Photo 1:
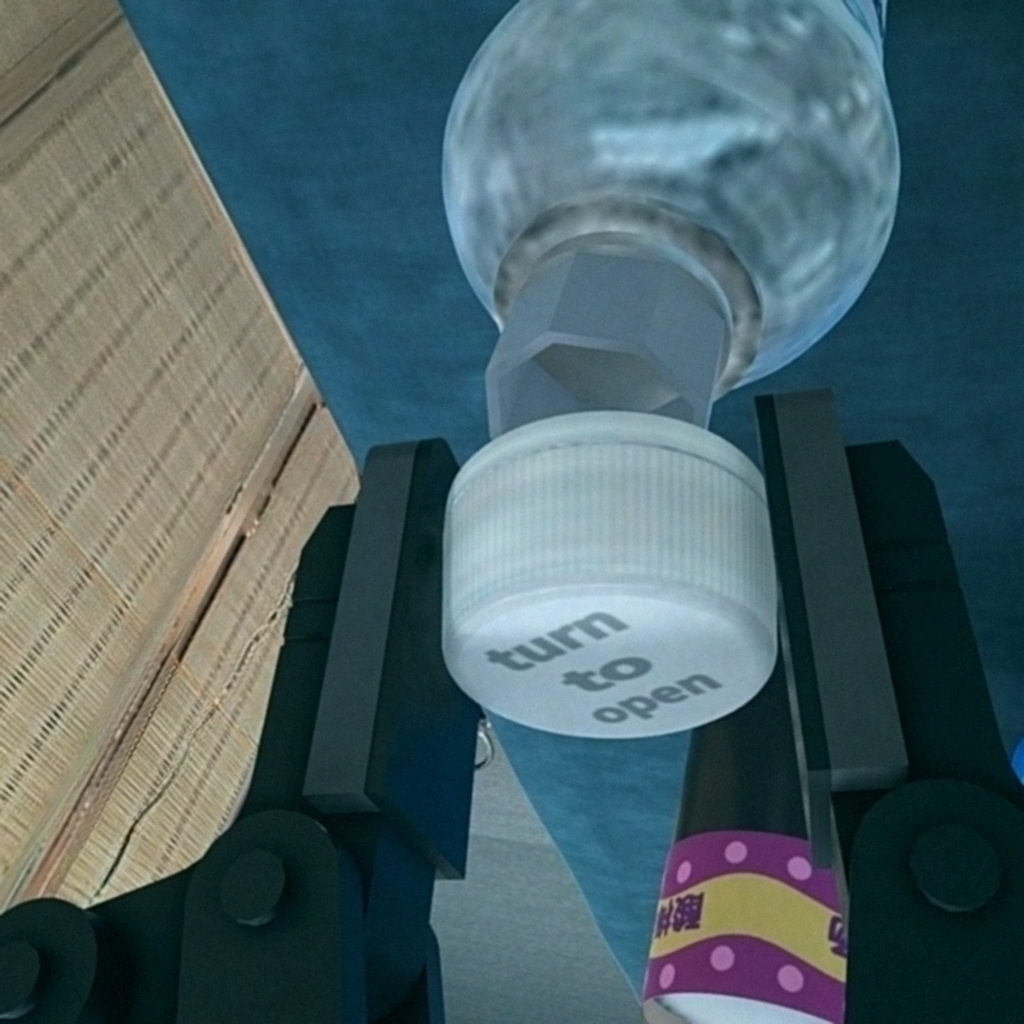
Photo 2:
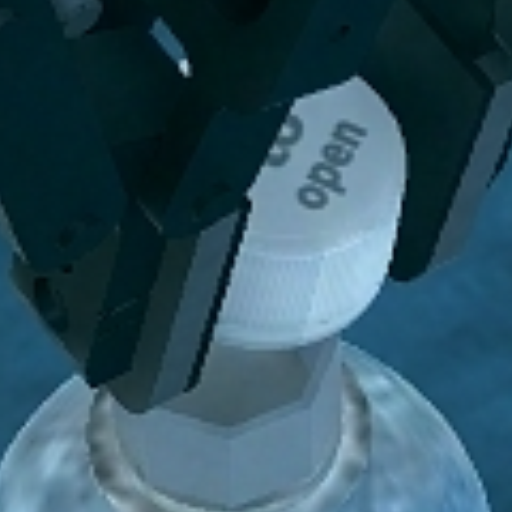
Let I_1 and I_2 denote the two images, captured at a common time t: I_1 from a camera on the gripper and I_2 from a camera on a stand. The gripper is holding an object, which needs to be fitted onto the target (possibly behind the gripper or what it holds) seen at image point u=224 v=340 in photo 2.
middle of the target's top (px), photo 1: (594, 421)
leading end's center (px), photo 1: (606, 517)
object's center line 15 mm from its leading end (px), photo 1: (607, 654)
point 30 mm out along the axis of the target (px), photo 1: (526, 651)
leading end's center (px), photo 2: (247, 235)
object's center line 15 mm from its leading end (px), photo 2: (272, 151)
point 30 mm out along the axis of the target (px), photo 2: (216, 180)
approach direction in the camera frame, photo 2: [-0.03, 0.58, 0.81]
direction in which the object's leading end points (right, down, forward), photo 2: [-0.23, 0.60, 0.77]
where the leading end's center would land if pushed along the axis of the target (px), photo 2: (251, 312)
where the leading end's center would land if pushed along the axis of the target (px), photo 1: (634, 413)
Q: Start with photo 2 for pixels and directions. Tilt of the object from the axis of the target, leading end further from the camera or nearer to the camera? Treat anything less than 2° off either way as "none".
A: none
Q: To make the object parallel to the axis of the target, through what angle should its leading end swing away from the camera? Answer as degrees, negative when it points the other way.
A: 1
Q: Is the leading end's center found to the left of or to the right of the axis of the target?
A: right
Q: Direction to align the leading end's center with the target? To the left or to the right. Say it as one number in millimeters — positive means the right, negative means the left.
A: -3.1
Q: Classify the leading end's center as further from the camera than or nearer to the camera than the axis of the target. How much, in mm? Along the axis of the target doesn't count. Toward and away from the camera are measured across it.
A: further, 3.6 mm
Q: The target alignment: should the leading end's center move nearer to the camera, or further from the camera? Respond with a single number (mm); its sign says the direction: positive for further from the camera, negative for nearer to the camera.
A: -3.6
